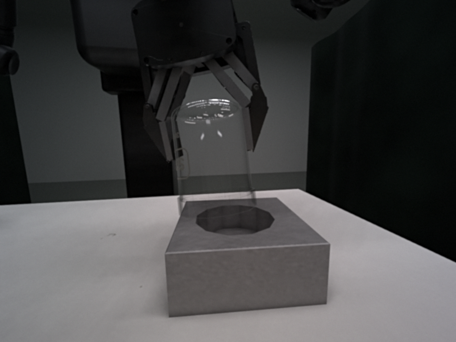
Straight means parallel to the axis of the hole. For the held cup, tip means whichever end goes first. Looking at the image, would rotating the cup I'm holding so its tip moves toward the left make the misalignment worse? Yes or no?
No

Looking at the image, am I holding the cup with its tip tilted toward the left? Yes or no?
No

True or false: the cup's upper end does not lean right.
true

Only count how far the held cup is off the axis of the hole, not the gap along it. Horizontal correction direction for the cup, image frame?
right

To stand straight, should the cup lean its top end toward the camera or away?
toward

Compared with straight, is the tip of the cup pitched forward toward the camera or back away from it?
The tip is pitched forward toward the camera.
